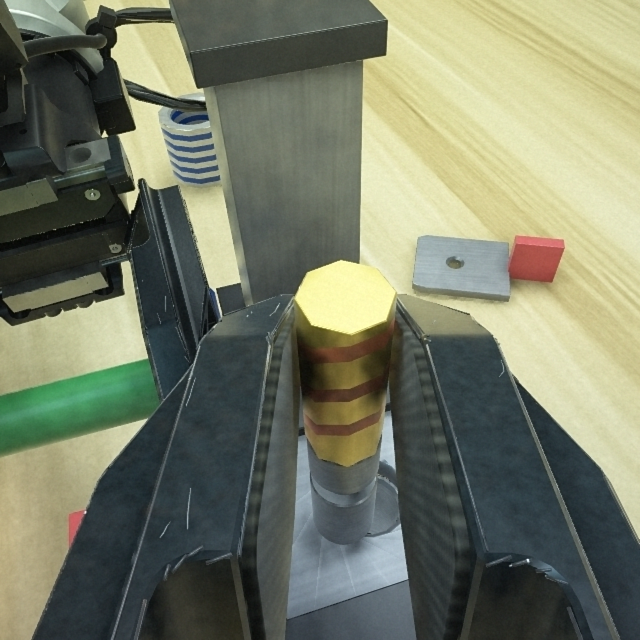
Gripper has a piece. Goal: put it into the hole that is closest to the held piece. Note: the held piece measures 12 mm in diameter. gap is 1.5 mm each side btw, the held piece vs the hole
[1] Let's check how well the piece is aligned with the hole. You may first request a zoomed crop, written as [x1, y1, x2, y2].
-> [230, 390, 470, 630]
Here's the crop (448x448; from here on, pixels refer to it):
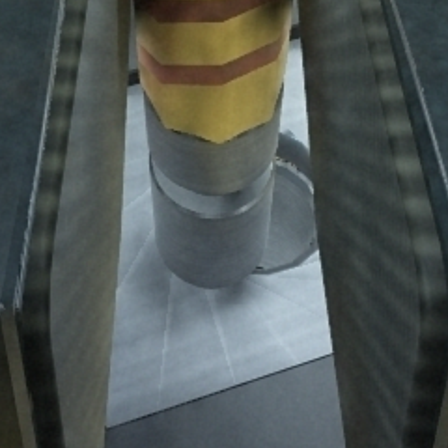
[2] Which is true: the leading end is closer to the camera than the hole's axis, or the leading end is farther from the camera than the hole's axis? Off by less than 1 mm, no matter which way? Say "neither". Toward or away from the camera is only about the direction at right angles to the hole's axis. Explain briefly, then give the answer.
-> Leading end at (211, 243), hole at (256, 198)
Gap along the axis ≈ 1.7 mm
Pushed straight in, it lands at (211, 249)
Its miss has a component of 52.5 px closer to the camera
Scale that way ≈ 8.66 px/mm
Offset = 52.5 / 8.66 = 6.1 mm
Answer: Closer
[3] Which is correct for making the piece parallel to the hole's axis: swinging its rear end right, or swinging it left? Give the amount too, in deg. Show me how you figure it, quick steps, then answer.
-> Leading end at (211, 243)
30 mm back along its center line: (212, 105)
If it were straight, that would be at (208, 103)
The difference has a component of 4.1 px right
At about 11.41 px/mm, that's 4.1 / 11.41 = 0.4 mm
Its rear end leans asin(0.4 / 30) = 1° that way, so its leading end points left
Answer: 1 deg left
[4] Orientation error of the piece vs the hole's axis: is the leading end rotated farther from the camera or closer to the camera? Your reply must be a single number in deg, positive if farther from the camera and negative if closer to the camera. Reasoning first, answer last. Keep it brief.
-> Leading end at (211, 243)
30 mm back along its center line: (212, 105)
If it were straight, that would be at (208, 103)
The difference has a component of 1.3 px closer to the camera
At about 10.15 px/mm, that's 1.3 / 10.15 = 0.1 mm
Its rear end leans asin(0.1 / 30) = 0° that way
Answer: 0
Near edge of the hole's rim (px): (256, 271)
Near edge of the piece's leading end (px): (209, 294)
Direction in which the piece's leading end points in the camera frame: [0.03, 0.66, 0.75]
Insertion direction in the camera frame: [0.04, 0.66, 0.75]
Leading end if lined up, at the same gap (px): (257, 191)
